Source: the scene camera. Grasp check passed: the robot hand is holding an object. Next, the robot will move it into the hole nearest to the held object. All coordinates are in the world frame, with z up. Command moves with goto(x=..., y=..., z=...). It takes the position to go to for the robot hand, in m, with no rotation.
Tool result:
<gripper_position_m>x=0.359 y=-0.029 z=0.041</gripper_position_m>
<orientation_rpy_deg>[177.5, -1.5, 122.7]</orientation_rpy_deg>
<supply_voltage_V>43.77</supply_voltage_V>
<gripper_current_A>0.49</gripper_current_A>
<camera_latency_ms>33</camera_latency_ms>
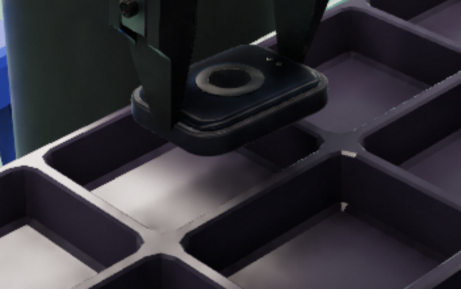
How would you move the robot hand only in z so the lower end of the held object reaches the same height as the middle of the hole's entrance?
goto(x=0.359, y=-0.029, z=0.026)
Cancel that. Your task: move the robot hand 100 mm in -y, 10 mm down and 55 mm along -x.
goto(x=0.304, y=-0.129, z=0.031)
